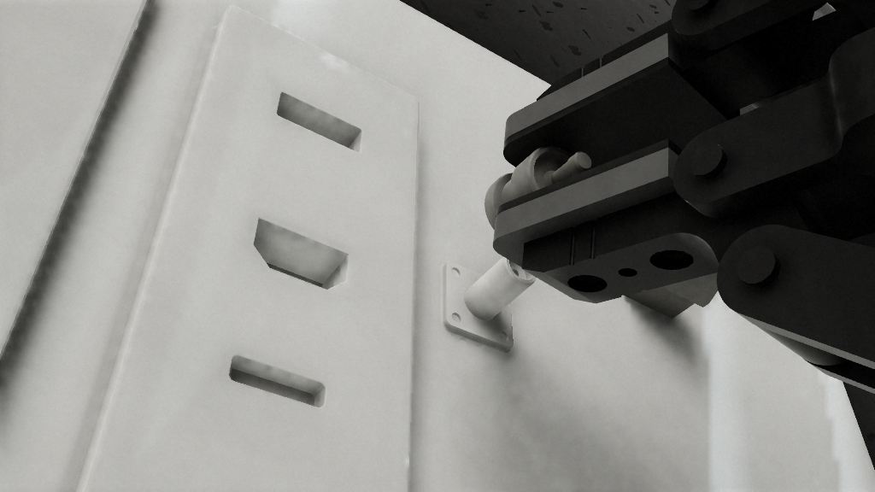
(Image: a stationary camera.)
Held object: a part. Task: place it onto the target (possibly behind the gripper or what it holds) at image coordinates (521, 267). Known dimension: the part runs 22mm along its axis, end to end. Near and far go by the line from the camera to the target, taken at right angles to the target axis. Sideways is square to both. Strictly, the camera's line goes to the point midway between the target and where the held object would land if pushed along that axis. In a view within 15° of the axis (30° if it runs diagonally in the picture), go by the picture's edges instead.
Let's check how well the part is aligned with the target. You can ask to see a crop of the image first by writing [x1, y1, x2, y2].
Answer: [310, 50, 610, 350]
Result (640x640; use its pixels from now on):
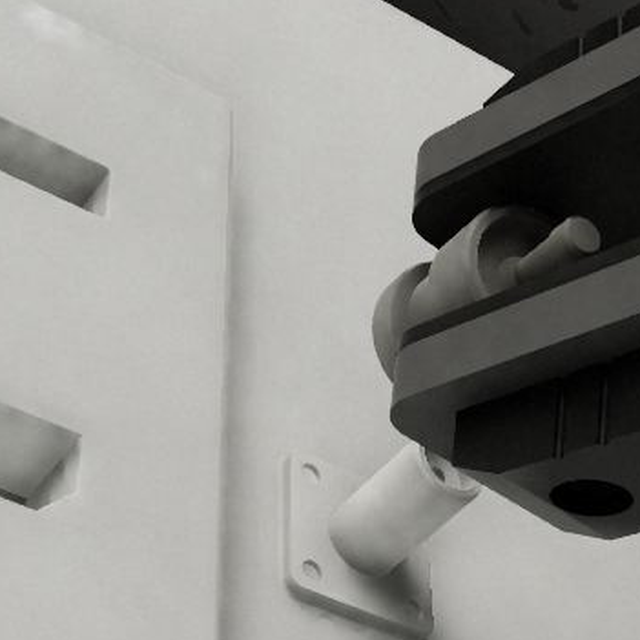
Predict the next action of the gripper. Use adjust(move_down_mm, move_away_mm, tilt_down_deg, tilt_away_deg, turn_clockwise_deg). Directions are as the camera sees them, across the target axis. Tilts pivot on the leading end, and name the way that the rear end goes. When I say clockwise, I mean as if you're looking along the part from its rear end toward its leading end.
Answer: adjust(8.5, 7.2, -4, 15, 0)
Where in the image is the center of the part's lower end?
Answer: [441, 348]
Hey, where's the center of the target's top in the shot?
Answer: [450, 462]
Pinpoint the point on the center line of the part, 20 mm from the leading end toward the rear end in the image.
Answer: [569, 247]
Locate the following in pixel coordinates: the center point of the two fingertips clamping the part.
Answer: [534, 306]
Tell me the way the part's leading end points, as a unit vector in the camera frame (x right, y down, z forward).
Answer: [-0.44, 0.38, 0.81]
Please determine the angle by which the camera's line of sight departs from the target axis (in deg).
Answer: 54°
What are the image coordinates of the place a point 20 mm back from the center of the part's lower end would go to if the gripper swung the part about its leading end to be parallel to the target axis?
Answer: [586, 210]
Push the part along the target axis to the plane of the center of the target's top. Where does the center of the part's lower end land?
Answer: [357, 428]
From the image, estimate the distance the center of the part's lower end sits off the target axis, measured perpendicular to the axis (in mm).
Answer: 11.1 mm
